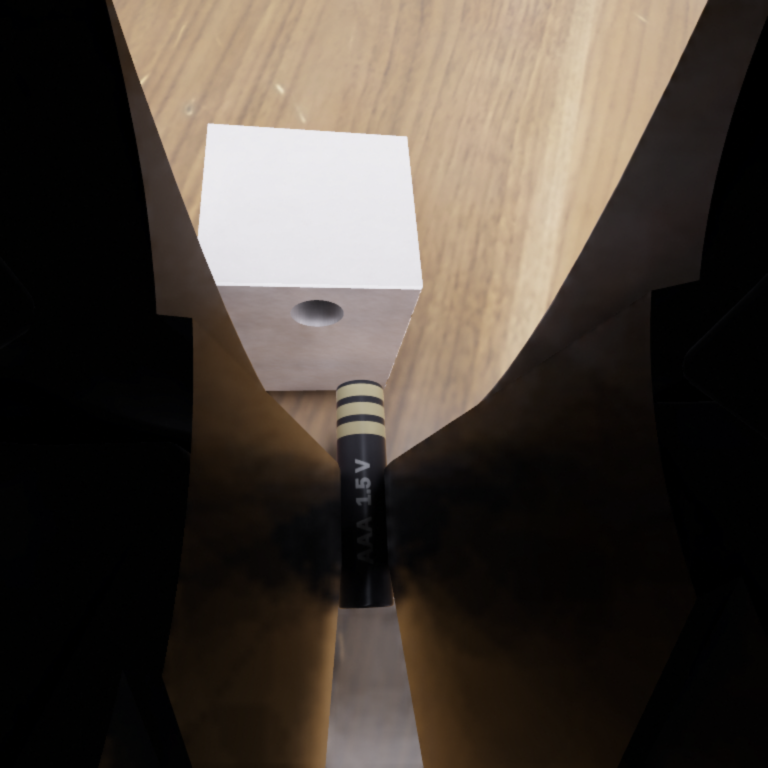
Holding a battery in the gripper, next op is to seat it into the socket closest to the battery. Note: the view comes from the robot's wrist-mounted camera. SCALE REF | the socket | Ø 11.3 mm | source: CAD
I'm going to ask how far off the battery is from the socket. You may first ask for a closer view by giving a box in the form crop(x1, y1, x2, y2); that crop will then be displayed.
crop(220, 290, 520, 590)
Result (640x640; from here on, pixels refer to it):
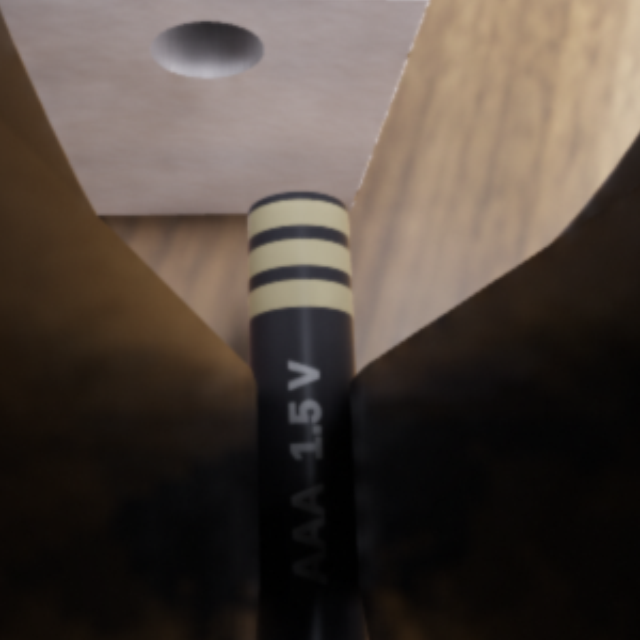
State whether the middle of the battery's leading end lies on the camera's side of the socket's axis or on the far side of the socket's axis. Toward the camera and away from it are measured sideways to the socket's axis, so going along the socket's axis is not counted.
Far side
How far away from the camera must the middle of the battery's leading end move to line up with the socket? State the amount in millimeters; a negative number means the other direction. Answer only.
-6
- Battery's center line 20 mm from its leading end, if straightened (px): (307,395)
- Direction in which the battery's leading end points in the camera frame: [-0.05, -0.92, 0.39]
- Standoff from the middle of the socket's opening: 14 mm
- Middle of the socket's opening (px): (207,51)
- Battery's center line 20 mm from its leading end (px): (303,395)
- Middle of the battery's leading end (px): (297,200)
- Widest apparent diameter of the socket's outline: 114 px
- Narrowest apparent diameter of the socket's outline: 56 px
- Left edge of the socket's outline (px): (150,52)
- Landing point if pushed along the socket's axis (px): (291,78)
